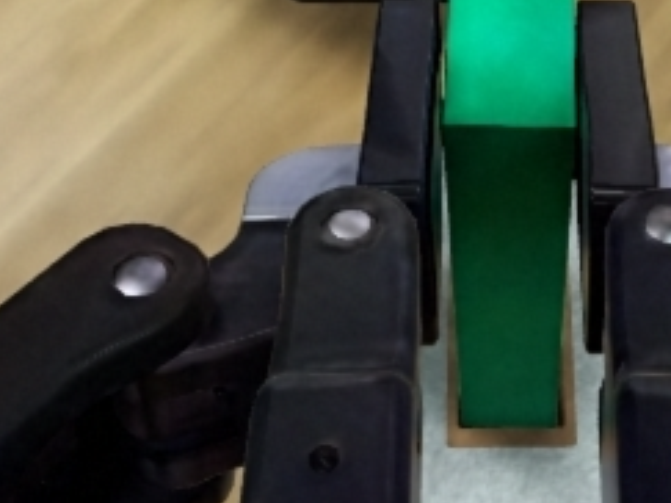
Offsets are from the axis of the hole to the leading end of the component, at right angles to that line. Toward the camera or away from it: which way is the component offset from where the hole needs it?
Toward

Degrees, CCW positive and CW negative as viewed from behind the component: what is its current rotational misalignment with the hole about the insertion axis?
-1.8°

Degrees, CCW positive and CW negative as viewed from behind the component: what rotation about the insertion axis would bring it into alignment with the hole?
1.8°
